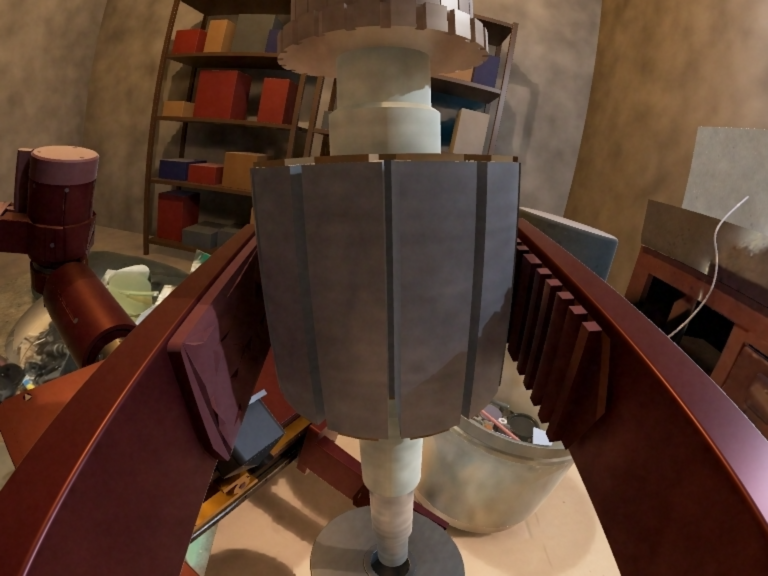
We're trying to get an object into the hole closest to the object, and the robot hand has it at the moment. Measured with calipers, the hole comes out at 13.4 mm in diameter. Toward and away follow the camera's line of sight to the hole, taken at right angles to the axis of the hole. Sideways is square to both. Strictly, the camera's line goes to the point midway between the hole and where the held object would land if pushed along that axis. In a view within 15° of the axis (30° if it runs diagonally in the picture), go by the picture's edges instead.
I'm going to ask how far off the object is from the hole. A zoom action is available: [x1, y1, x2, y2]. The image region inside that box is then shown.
[350, 476, 450, 576]
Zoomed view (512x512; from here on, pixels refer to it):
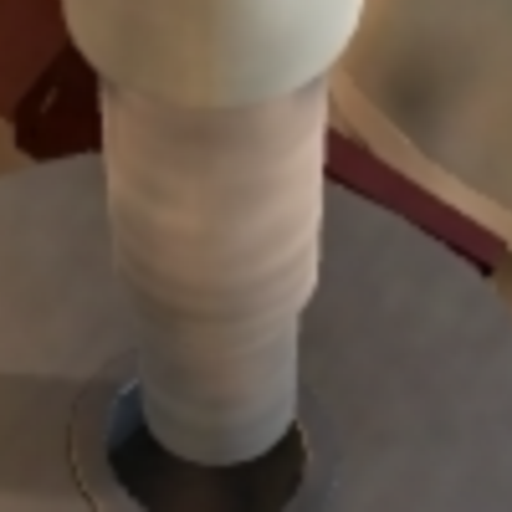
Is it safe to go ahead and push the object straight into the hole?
No. Swing the object's back end 11 degrees right and 5 degrees farther from the camera, pivoting on its bottom. Then push it straight in.
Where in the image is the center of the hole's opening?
(206, 446)
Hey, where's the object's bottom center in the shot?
(218, 409)
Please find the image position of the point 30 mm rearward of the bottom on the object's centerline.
(215, 163)
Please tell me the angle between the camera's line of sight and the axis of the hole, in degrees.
30 degrees
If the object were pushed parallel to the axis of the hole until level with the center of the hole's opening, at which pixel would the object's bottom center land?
(201, 445)
